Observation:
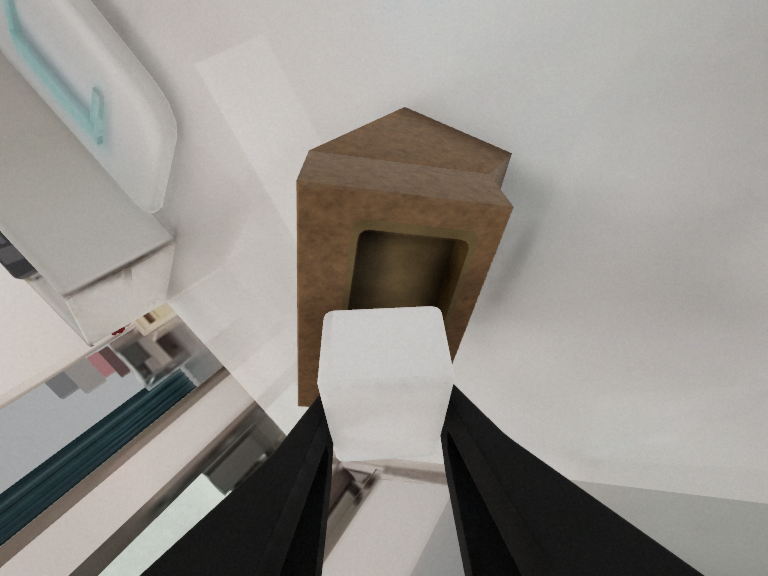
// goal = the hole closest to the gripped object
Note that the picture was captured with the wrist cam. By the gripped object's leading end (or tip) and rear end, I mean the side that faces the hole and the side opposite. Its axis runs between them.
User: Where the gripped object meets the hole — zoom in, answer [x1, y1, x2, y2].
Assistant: [210, 200, 530, 520]
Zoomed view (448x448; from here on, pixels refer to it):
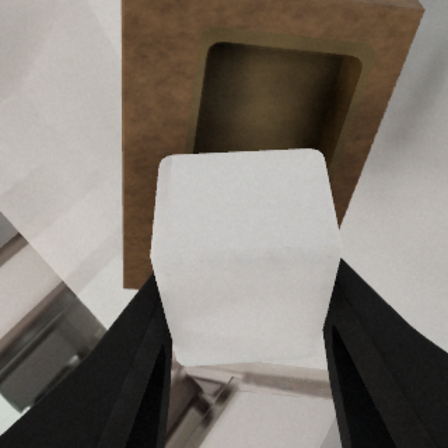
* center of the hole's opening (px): (264, 146)
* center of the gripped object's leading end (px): (241, 223)
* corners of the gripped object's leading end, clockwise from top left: (152, 151), (324, 144), (305, 273), (182, 279)
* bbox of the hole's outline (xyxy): [184, 39, 366, 224]
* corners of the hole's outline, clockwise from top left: (202, 39), (366, 57), (310, 224), (184, 216)
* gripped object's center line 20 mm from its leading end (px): (245, 306)
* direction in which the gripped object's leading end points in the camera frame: [-0.04, -0.72, 0.69]
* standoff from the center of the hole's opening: 17.6 mm
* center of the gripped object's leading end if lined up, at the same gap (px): (269, 197)
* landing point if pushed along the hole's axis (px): (239, 171)
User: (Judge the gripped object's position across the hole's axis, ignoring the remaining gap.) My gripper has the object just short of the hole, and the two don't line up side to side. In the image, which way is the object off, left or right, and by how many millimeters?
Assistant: Left, 6.9 mm
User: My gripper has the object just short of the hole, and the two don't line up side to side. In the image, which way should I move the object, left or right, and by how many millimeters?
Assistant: Right, 6.9 mm
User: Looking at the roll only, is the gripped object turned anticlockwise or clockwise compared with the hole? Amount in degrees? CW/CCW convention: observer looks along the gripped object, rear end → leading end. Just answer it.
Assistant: anticlockwise, 10°
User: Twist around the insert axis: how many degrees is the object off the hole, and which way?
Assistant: 10°, counterclockwise
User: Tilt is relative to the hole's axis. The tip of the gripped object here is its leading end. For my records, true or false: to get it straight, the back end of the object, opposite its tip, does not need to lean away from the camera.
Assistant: True
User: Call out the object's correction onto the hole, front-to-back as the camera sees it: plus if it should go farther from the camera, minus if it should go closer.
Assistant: -7.9 mm
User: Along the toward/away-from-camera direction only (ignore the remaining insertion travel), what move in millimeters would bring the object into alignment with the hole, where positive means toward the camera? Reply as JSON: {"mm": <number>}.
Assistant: {"mm": 7.9}
